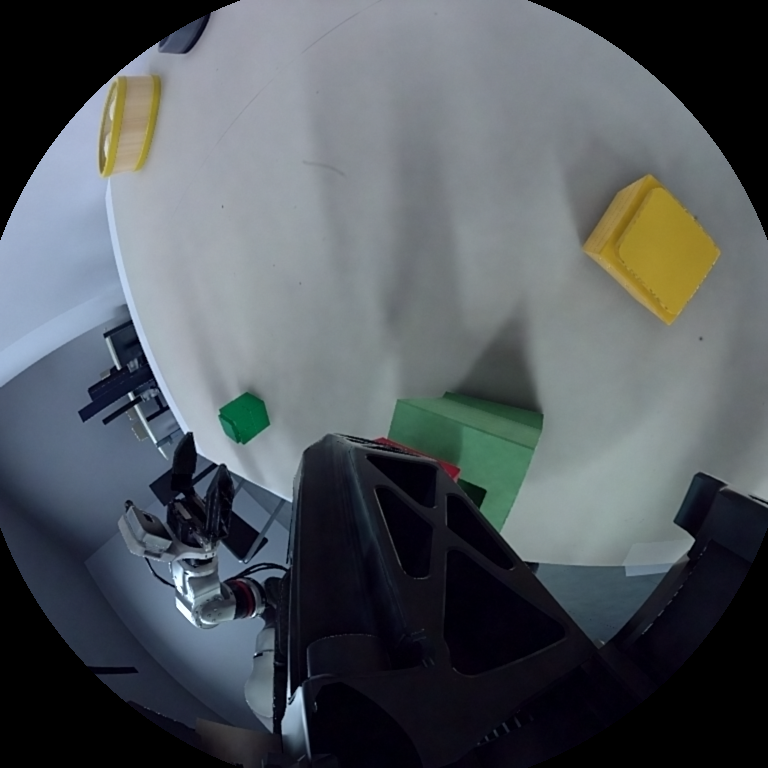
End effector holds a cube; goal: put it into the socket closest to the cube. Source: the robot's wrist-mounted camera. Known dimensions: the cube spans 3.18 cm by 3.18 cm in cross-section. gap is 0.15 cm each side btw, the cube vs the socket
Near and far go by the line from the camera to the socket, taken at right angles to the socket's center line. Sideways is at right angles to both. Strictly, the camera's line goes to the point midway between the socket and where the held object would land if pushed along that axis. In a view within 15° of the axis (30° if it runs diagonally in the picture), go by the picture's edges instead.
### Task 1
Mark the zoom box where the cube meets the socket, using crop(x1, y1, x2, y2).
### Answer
crop(330, 380, 600, 650)
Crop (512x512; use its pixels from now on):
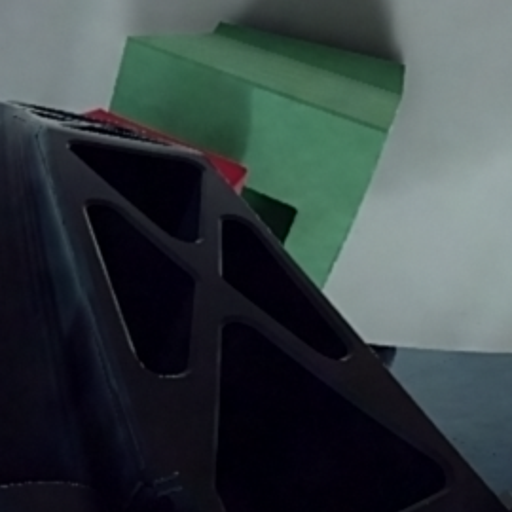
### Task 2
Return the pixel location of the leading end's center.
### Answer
[146, 210]
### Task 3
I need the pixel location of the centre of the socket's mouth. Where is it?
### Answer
[190, 247]
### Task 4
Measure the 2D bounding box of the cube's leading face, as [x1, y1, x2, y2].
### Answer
[61, 106, 249, 307]
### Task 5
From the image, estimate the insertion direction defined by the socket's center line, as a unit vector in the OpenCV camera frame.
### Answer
[0.57, 0.03, 0.82]
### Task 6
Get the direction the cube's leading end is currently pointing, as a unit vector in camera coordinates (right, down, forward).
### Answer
[0.48, 0.01, 0.88]
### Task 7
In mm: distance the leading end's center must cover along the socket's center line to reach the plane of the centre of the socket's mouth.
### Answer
6.9 mm
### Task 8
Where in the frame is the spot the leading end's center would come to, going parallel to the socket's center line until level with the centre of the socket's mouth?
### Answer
[163, 200]
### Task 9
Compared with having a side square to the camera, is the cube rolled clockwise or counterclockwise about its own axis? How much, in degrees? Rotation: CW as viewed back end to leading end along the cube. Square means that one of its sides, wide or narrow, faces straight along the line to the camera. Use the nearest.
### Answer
31 deg counterclockwise
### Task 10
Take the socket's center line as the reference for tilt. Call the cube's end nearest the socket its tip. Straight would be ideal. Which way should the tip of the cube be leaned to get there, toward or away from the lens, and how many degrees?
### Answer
Toward the lens, 4°
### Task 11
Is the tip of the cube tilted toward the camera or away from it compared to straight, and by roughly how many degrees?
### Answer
Away from the camera, 4°
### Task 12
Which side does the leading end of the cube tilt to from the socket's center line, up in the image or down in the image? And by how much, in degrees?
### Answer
5 deg up
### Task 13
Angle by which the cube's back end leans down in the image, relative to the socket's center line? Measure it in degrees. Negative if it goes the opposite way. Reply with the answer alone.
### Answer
5
